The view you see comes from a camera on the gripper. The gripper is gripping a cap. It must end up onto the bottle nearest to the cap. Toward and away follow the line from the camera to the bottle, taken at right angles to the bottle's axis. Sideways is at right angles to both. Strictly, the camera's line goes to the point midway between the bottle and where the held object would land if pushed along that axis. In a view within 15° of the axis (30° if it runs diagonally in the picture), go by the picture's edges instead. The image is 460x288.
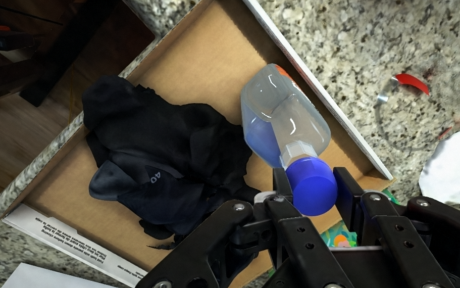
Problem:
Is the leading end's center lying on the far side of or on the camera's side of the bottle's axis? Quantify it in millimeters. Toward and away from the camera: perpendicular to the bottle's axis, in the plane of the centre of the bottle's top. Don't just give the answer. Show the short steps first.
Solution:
Leading end at (307, 179), bottle at (302, 168)
Gap along the axis ≈ 14.0 mm
Pushed straight on, it lands at (302, 167)
Its miss has a component of 0.5 px towards the camera
Scale that way ≈ 1.23 px/mm
Offset = 0.5 / 1.23 = 0.4 mm
Answer: 0.4 mm to the camera's side
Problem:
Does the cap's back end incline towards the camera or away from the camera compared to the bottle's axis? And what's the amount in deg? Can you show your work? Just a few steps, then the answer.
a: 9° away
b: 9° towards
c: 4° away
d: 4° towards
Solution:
If it were straight, the cap would be seen about 37° from end-on
It's seen about 28° from end-on
Its back end leans 37 - 28 = 9° towards the camera, so its leading end points away from the camera
Answer: b
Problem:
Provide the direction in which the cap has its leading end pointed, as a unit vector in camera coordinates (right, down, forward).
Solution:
[-0.03, -0.32, 0.95]
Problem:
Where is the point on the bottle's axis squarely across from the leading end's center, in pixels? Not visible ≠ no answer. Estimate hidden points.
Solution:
(307, 180)
